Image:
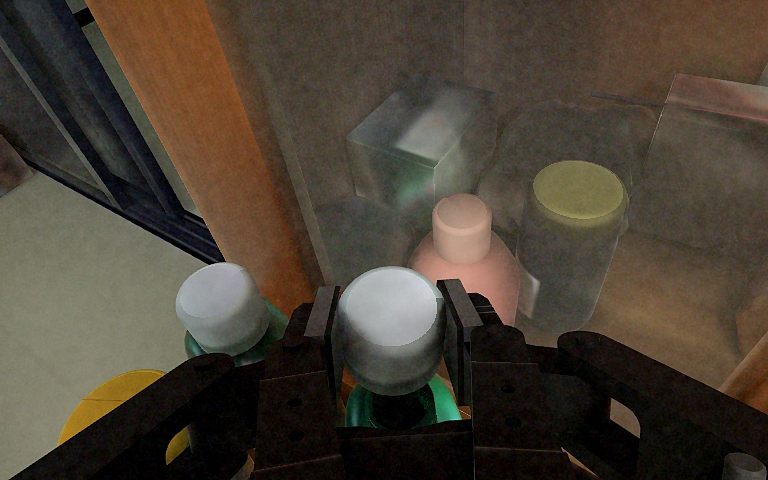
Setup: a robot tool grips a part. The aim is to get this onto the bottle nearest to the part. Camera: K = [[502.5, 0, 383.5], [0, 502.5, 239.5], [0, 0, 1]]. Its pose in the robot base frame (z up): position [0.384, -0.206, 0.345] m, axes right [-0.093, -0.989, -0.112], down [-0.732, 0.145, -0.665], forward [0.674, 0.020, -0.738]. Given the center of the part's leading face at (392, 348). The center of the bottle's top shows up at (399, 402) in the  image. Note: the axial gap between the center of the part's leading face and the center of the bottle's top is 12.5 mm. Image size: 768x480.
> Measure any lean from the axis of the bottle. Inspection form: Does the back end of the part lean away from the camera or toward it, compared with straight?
The back end leans 2° toward the camera.

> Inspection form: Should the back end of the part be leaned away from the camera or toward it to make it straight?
The back end should be leaned 2° away from the camera.

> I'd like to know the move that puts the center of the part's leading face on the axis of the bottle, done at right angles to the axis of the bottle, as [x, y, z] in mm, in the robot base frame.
[-12.2, 0.5, 0.0]

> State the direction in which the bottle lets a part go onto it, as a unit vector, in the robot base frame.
[0.00, 0.00, -1.00]

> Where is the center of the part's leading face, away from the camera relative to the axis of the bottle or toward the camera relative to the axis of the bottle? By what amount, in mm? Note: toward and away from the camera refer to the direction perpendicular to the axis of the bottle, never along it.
away, 12 mm

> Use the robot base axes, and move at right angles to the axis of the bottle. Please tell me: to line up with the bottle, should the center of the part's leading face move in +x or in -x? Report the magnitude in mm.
-x, 12 mm

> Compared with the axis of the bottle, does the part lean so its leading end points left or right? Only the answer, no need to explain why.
left

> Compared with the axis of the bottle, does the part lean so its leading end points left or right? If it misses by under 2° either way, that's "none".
left
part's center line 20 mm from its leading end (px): (391, 313)
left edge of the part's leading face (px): (343, 356)
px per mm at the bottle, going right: 3.2
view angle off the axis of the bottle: 25°
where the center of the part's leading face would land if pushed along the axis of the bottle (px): (396, 367)
